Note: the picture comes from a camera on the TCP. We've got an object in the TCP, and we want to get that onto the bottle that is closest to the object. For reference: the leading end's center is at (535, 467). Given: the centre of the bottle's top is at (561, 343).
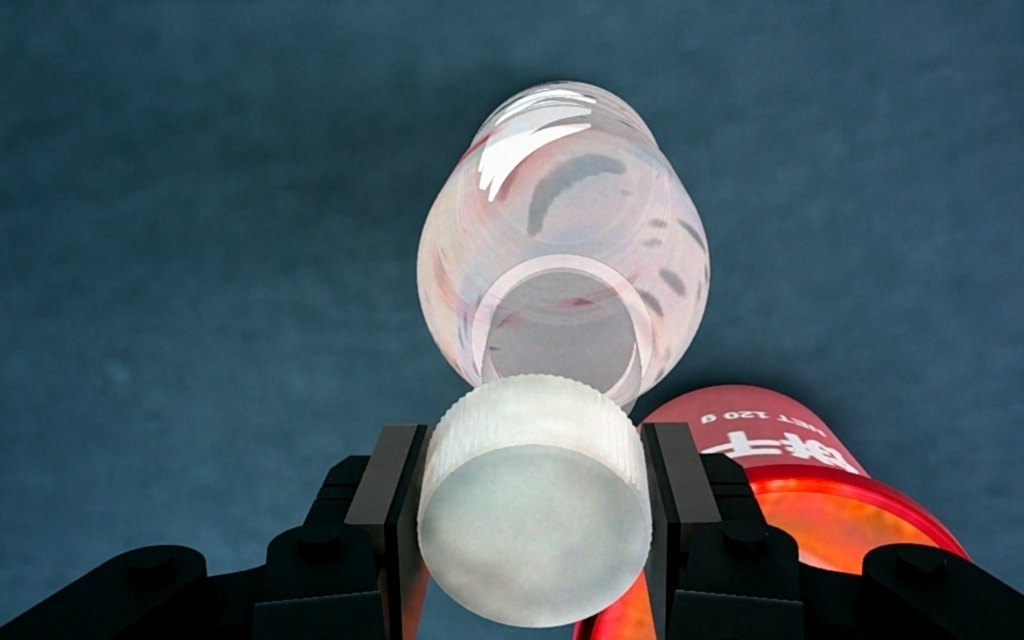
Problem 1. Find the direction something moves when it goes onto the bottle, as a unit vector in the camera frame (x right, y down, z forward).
[0.04, -0.27, 0.96]
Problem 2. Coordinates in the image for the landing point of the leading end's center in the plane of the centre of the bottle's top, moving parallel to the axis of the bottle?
(540, 392)
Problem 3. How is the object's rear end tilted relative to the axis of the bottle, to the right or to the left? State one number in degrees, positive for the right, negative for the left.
1
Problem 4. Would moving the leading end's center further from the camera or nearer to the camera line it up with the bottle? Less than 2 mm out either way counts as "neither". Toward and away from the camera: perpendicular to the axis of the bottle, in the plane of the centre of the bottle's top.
nearer
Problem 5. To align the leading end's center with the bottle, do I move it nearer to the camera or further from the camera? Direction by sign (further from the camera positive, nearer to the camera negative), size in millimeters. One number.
-9.1
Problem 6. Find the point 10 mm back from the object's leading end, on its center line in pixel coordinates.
(534, 507)
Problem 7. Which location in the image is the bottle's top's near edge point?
(565, 254)
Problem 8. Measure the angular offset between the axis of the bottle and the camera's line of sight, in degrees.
17
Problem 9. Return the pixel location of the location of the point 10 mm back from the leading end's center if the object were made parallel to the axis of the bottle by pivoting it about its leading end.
(533, 495)
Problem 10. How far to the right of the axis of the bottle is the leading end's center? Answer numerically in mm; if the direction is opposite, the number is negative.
-3.4
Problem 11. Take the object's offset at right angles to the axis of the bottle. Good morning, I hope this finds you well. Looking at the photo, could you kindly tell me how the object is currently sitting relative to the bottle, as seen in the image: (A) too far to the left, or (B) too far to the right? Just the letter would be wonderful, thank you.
A
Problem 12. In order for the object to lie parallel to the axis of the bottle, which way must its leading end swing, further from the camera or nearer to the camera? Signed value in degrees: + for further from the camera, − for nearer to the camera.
11
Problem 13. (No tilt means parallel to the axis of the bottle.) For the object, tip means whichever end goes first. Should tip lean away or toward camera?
away
